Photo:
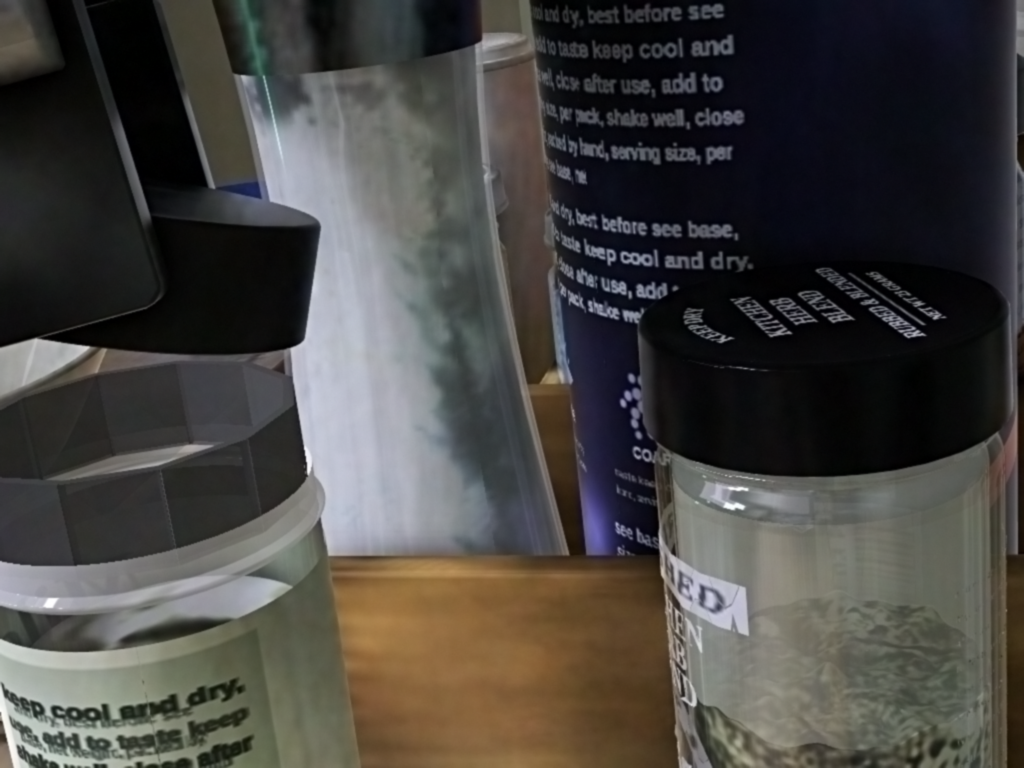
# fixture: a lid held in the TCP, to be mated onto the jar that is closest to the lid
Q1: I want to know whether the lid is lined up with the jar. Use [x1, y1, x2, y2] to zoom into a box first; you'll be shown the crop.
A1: [0, 120, 530, 650]
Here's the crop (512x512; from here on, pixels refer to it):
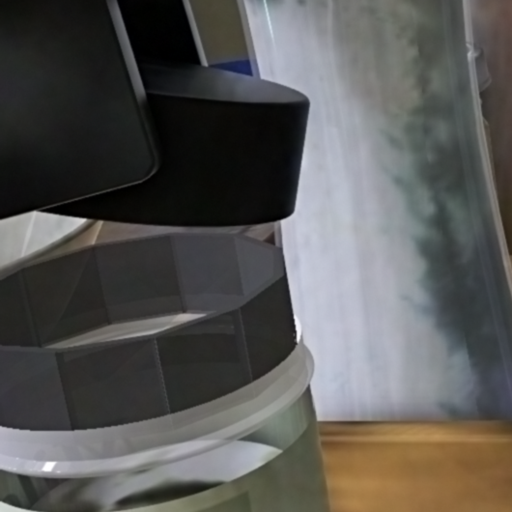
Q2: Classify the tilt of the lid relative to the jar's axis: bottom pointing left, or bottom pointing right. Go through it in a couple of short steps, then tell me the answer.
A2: Bottom at [103, 183]
10 mm back along its center line: [112, 110]
If it were straight, that would be at [88, 111]
The difference has a component of 23.6 px right
At about 7.8 px/mm, that's 23.6 / 7.8 = 3.0 mm
Its top leans asin(3.0 / 10) = 17° that way, so its bottom points left
=> Left
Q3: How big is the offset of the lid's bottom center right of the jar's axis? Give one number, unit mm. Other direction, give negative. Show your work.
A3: Bottom at [103, 183], jar at [120, 286]
Gap along the axis ≈ 13.8 mm
Pushed straight on, it lands at [123, 280]
Its miss has a component of 3.9 px right
Scale that way ≈ 7.59 px/mm
Offset = 3.9 / 7.59 = 0.5 mm
=> +0.5
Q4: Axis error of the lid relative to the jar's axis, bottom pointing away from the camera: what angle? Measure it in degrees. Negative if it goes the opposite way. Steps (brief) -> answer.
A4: If it were straight, the lid would be seen about 76° from end-on
It's seen about 80° from end-on
Its top leans 80 - 76 = 4° farther from the camera, so its bottom points closer to the camera
=> -4
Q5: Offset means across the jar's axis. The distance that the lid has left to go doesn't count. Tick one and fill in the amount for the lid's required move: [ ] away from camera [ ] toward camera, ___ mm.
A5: Toward camera, 2.4 mm
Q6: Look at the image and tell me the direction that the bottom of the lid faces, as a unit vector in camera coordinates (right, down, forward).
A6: [-0.17, 0.97, 0.18]
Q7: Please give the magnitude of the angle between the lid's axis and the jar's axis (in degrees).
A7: 18
